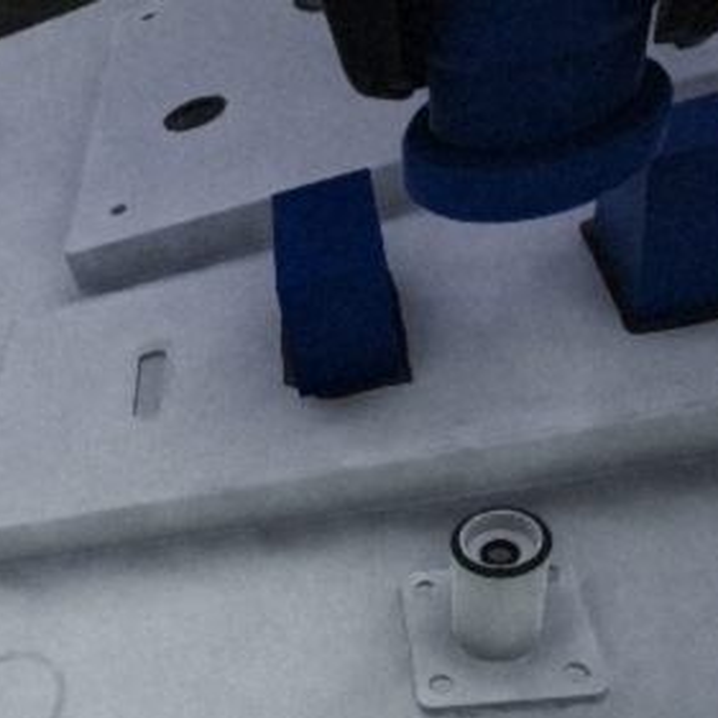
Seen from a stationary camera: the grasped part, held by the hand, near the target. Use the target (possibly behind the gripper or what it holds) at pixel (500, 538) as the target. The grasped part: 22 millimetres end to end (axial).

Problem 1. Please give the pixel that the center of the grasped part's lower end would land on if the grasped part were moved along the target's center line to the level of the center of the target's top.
(506, 505)
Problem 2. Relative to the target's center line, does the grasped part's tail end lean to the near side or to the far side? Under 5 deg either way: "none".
none
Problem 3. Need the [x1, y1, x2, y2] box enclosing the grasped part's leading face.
[403, 100, 664, 228]
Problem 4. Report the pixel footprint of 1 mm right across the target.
12.1
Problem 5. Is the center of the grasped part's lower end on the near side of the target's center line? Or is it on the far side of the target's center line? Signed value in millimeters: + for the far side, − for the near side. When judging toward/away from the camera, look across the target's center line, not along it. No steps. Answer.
+4.0
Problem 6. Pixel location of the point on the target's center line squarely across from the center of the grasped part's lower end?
(518, 198)
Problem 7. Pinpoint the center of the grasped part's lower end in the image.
(526, 161)
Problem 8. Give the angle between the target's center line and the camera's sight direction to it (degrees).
39 deg
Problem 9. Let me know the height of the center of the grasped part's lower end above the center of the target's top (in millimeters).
32.8 mm
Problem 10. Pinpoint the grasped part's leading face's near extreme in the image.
(523, 226)
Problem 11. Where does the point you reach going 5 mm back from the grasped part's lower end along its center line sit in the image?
(531, 77)
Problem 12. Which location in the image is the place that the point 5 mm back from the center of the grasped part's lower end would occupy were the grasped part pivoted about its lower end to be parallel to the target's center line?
(531, 78)
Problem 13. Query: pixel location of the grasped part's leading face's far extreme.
(529, 105)
